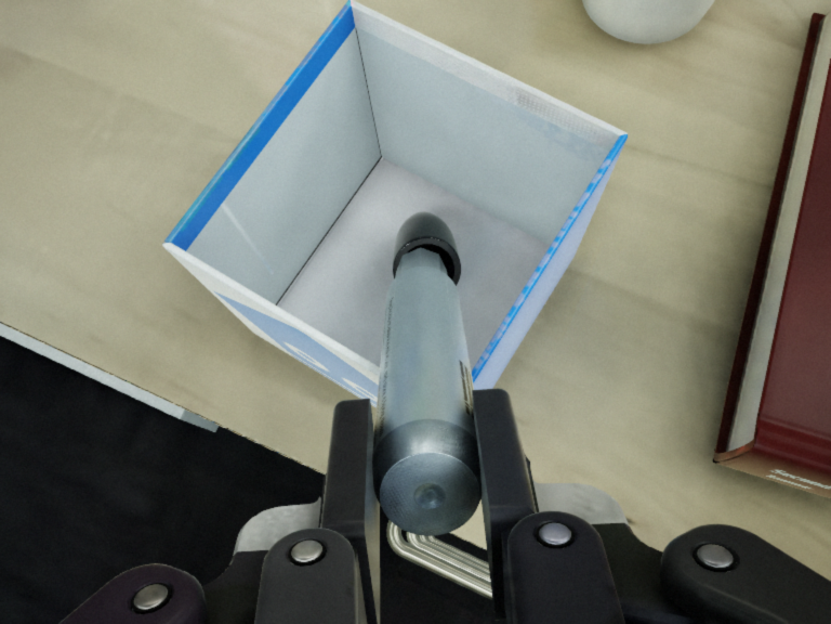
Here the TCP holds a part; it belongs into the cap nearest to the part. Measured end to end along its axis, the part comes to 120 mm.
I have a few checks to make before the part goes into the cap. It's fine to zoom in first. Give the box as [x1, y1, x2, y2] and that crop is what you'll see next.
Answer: [340, 220, 480, 360]
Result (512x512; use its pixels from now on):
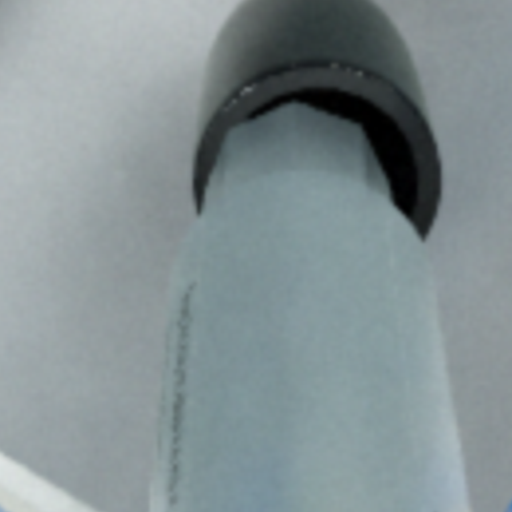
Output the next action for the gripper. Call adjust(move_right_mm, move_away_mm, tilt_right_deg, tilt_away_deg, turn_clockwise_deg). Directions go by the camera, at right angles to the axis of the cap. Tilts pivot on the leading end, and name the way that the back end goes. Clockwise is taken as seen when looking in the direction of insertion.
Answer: adjust(1.9, -0.2, 1, -1, 0)
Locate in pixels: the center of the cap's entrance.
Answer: (318, 185)
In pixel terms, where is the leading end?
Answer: (296, 190)
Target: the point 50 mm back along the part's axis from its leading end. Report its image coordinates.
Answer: (302, 425)
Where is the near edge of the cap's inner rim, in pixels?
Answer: (311, 87)
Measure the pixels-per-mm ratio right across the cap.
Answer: 11.3
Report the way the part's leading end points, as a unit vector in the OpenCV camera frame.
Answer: [0.00, -0.38, 0.92]
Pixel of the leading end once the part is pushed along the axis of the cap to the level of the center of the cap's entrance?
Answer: (296, 188)
